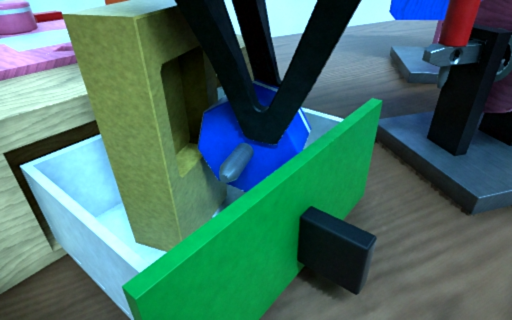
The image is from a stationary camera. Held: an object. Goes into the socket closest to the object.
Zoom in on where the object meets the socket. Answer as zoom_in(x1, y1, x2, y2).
zoom_in(110, 10, 330, 230)
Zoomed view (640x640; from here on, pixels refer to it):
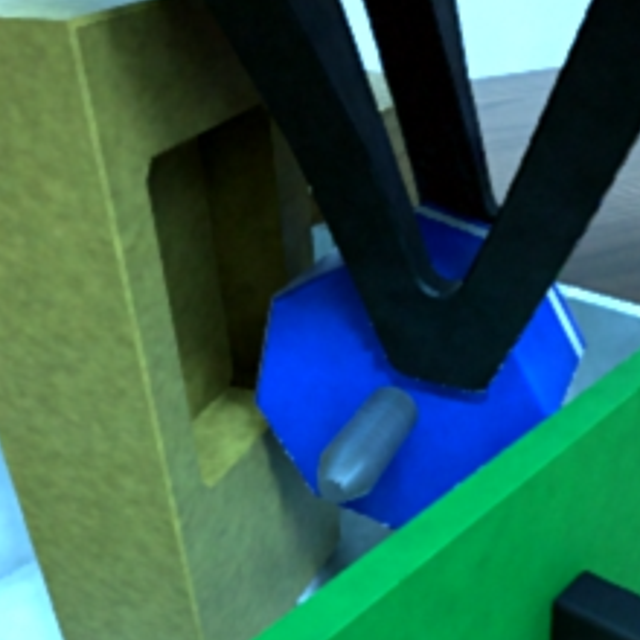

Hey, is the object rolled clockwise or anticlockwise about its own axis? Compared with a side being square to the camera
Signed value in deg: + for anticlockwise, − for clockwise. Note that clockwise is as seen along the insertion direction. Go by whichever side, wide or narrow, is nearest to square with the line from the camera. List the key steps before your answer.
Across its leading end, its midline runs from x=285, y=376 to x=306, y=262
Square to the camera, that would run from x=271, y=383 to x=319, y=259
So it's rolled about 31° anticlockwise
Answer: 31

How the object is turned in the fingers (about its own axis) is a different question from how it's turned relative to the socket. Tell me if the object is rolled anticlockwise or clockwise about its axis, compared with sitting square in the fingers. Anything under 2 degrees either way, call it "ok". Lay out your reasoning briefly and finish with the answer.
Across its leading end, its midline runs from x=285, y=376 to x=306, y=262
Square in the fingers, that would run from x=285, y=375 to x=306, y=262
So it's rolled about 1° clockwise
Answer: ok

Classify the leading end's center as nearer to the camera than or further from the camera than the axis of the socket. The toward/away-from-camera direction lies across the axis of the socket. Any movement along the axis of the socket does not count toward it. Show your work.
Leading end at x=295, y=321, socket at x=235, y=298
Gap along the axis ≈ 3.2 mm
Pushed straight in, it lands at x=277, y=318
Its miss has a component of 43.8 px further from the camera
Scale that way ≈ 3.17 px/mm
Offset = 43.8 / 3.17 = 13.8 mm
Answer: Further

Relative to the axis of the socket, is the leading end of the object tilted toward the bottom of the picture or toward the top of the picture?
Up

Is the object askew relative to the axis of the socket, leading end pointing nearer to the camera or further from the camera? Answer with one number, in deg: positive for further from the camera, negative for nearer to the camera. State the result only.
-8

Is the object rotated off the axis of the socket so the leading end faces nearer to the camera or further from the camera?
Nearer

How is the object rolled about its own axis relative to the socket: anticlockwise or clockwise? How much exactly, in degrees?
Clockwise, 3 degrees

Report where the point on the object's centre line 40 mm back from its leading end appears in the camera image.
x=528, y=415

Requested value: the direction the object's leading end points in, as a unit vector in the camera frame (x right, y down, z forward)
[-0.92, -0.38, 0.14]

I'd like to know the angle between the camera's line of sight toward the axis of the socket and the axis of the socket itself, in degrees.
60 degrees

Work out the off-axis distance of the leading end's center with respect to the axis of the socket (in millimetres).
14.0 mm

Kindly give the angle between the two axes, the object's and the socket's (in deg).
15 degrees
